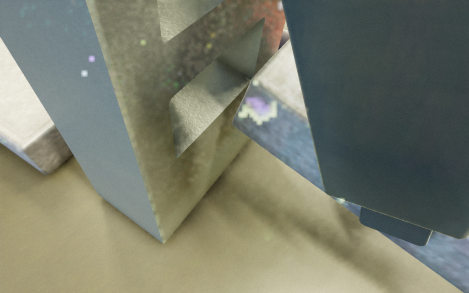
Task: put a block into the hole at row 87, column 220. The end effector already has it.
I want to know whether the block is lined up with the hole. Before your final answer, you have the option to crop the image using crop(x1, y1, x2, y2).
crop(70, 0, 350, 280)
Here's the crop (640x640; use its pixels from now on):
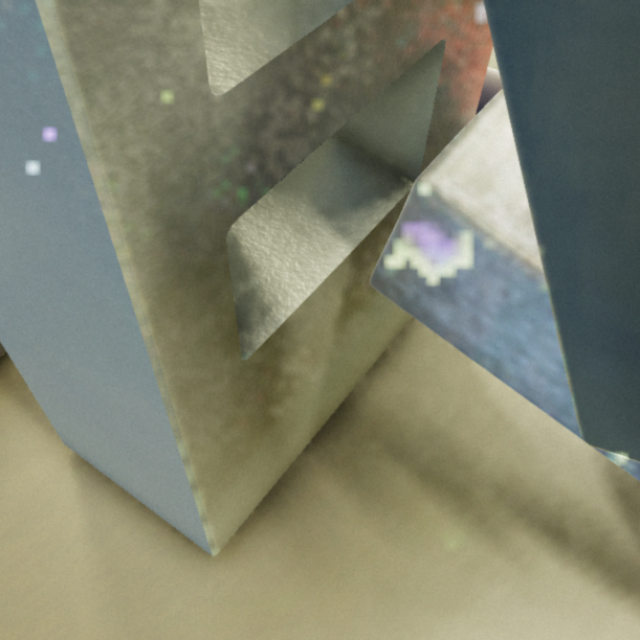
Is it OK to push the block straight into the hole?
No. Swing the block's rear end 6 degrees up in the image and 7 degrees closer to the camera, pivoting on its leading end. Twist it 2 degrees counterclockwise, as seen from its rear end. Shift the block 14.6 mm down in the image and 25.9 mm closer to the camera. Then slide it straight in.
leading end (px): (455, 159)
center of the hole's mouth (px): (344, 200)
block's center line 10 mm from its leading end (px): (500, 190)
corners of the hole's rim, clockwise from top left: (224, 229), (447, 32), (419, 181), (241, 366)
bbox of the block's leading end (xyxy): [362, 36, 547, 285]
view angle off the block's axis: 81 degrees
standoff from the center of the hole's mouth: 5.4 mm
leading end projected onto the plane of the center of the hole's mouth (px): (430, 146)
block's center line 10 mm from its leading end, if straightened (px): (503, 184)
